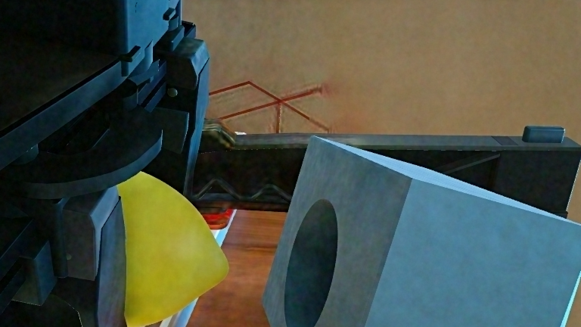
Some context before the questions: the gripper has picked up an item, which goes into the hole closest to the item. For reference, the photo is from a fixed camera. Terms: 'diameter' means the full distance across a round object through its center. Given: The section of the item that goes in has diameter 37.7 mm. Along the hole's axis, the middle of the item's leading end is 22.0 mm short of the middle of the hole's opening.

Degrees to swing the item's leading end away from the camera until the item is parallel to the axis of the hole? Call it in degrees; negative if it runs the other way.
0
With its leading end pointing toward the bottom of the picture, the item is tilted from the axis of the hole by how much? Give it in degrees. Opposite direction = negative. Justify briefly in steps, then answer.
Leading end at [228, 271]
20 mm back along its center line: [154, 254]
If it were straight, that would be at [153, 255]
The difference has a component of 0.9 px toward the top of the picture
At about 3.96 px/mm, that's 0.9 / 3.96 = 0.2 mm
Its back end leans asin(0.2 / 20) = 1° that way, so its leading end points toward the bottom of the picture
Answer: 1
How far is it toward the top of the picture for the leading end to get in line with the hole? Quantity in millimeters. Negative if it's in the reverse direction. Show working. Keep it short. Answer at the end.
Leading end at [228, 271], hole at [308, 266]
Gap along the axis ≈ 22.0 mm
Pushed straight in, it lands at [304, 286]
Its miss has a component of 20.6 px toward the bottom of the picture
Scale that way ≈ 3.65 px/mm
Offset = 20.6 / 3.65 = 5.6 mm
Answer: 5.6
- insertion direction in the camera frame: [0.94, 0.25, 0.25]
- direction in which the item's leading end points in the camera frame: [0.94, 0.26, 0.24]
